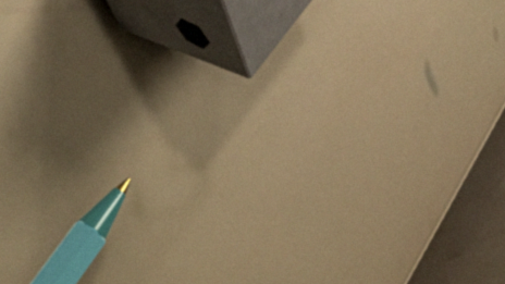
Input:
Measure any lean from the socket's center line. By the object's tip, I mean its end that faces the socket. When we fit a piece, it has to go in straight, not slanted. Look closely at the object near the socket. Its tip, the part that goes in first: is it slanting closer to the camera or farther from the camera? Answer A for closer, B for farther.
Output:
B
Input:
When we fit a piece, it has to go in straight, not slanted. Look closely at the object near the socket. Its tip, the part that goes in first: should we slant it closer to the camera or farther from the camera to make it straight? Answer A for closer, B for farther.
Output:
A
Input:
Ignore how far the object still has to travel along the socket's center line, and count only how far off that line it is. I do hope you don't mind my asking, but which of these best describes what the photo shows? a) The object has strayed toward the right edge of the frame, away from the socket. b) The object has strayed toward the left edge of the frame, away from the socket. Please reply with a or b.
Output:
a
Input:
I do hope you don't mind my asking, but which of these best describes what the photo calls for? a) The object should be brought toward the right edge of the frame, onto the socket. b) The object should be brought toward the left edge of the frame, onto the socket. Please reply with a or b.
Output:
b
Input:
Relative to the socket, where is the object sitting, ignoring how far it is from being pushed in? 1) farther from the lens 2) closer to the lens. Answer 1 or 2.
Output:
1
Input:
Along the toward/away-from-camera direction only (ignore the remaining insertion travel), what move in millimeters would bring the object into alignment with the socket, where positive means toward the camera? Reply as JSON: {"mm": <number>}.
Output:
{"mm": 4}
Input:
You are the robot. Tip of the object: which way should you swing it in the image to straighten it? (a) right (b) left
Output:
a
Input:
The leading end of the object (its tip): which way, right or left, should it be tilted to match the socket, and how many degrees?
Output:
Right, 2°
